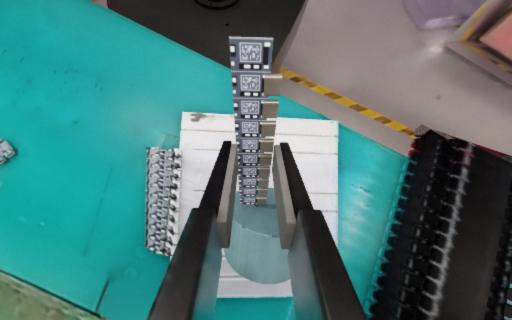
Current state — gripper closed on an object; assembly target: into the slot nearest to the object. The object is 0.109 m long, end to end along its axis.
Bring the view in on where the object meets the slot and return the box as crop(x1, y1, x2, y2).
crop(200, 130, 310, 240)
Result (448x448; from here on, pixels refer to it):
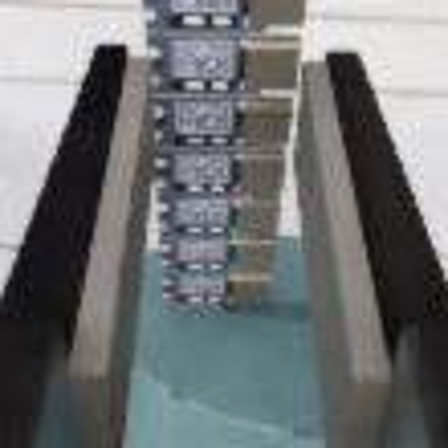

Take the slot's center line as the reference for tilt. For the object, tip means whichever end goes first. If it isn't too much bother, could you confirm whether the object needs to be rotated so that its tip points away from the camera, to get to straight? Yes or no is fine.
No

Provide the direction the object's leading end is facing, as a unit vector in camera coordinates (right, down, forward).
[-0.01, 0.69, 0.73]

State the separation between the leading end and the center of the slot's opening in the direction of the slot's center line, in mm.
1 mm

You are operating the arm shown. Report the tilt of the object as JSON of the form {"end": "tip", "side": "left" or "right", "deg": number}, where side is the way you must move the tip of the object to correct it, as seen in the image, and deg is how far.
{"end": "tip", "side": "left", "deg": 2}

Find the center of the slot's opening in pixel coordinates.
(284, 311)

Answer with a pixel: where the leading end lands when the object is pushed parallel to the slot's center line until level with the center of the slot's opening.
(215, 306)

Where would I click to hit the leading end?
(215, 301)

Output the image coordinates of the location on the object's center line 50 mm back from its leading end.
(216, 115)

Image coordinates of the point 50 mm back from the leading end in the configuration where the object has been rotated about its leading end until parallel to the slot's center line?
(245, 40)

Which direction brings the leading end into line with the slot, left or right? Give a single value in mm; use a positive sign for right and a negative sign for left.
13

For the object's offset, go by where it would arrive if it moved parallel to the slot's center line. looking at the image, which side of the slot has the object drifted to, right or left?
left

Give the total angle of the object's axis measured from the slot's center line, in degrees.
28°
